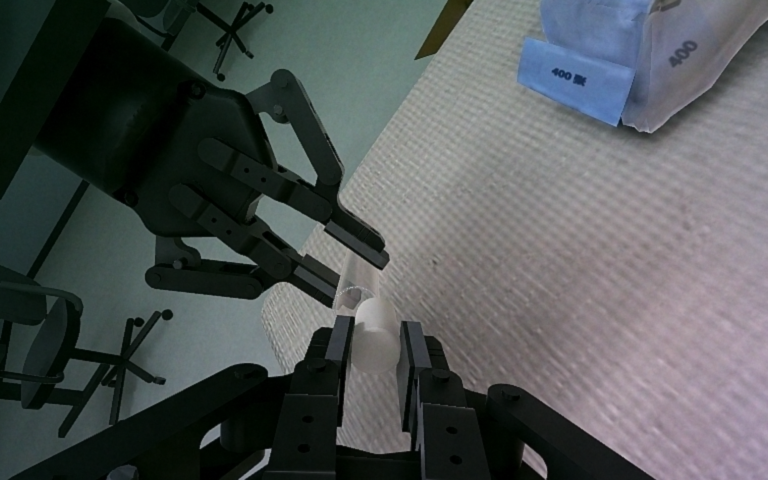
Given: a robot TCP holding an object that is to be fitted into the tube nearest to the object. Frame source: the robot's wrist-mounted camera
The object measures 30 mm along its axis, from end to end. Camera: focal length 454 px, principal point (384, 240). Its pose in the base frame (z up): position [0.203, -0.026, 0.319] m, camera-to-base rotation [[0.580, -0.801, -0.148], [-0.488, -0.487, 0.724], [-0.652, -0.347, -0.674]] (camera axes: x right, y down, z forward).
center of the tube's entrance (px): (356, 309)
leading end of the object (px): (376, 314)
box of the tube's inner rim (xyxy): [335, 289, 377, 328]
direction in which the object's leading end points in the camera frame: [0.00, -0.31, 0.95]
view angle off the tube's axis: 20°
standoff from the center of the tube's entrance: 1.2 mm
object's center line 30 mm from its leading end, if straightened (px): (376, 344)
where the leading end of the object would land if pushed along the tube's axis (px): (376, 313)
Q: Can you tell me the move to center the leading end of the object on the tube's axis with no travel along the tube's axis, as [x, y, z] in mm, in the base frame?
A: [-3.3, 4.5, 6.4]
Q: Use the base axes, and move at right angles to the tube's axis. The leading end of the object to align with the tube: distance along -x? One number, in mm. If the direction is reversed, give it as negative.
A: +3.3
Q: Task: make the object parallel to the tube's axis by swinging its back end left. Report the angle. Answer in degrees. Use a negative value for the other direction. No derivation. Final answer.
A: -1
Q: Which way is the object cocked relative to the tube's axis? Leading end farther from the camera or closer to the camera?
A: closer
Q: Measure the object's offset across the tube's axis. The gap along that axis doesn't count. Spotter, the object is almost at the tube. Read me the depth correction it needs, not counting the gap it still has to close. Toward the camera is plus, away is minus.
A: +1.4 mm
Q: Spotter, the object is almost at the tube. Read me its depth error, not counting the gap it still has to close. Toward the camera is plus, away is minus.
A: -1.4 mm
